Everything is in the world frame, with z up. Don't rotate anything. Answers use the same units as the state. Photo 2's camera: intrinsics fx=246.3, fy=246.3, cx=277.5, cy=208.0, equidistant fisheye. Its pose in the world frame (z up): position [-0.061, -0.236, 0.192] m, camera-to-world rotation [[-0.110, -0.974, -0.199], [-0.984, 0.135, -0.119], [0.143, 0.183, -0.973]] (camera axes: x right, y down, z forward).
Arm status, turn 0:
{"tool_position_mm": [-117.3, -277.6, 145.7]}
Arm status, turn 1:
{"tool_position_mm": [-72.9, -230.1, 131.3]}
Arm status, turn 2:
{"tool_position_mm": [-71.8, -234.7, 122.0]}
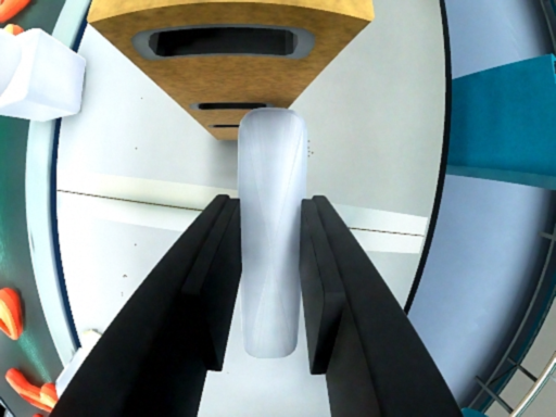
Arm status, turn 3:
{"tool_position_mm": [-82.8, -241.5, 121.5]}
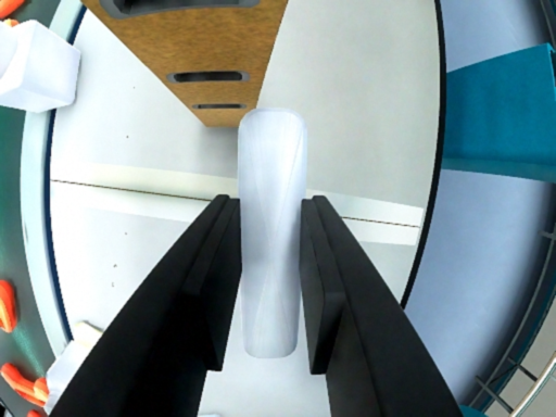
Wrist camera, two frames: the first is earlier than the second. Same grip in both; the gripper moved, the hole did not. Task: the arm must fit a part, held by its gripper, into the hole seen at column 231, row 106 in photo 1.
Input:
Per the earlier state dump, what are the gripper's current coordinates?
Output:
[-82.8, -241.5, 121.5]
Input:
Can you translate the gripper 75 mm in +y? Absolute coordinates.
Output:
[-82.8, -166.5, 121.5]
